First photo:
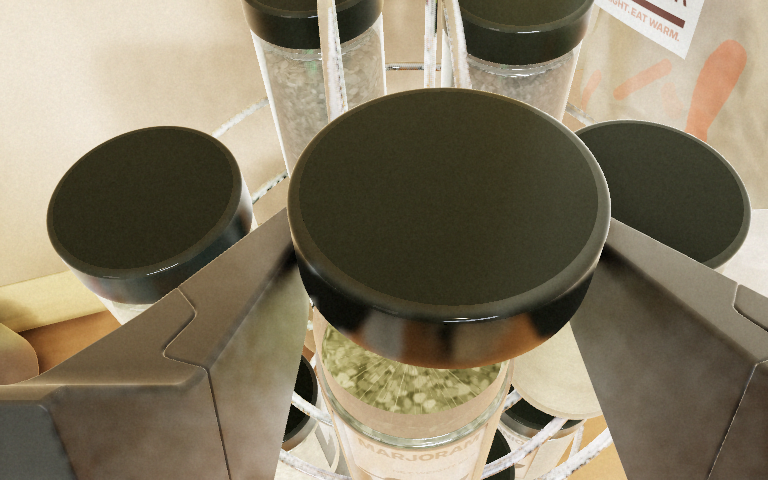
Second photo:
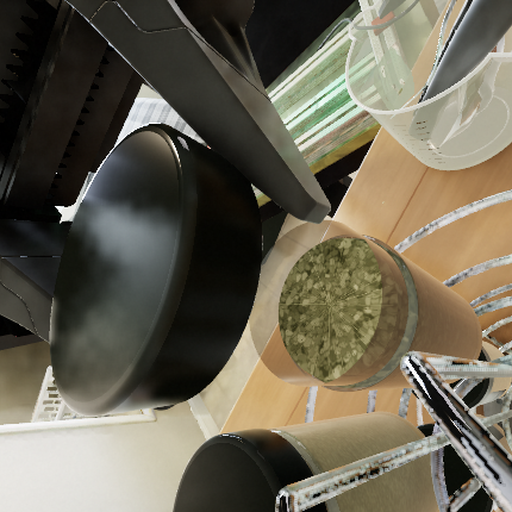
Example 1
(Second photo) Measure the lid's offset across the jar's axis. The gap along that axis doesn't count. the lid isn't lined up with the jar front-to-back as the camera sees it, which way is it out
back, away from the camera

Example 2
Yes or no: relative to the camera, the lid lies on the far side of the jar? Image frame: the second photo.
Yes

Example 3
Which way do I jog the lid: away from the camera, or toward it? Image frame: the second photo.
toward

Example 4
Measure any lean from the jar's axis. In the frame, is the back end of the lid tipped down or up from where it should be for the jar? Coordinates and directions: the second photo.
down

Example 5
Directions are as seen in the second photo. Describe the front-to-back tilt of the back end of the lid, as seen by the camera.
Leaning toward the camera

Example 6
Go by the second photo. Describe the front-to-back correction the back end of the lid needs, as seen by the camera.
Leaning away from the camera

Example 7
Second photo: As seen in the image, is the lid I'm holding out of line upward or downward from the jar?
downward

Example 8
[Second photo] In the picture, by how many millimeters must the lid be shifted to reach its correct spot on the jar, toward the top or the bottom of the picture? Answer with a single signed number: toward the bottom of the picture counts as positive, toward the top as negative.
-2 mm
